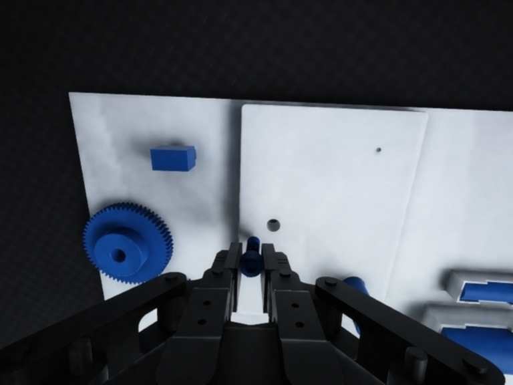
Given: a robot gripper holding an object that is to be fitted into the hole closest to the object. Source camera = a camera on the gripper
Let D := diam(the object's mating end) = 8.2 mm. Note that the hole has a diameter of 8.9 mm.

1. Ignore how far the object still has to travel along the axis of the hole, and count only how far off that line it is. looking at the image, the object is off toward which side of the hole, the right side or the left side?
the left side

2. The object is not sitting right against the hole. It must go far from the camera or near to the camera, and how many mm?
Near to the camera, by 9.9 mm.
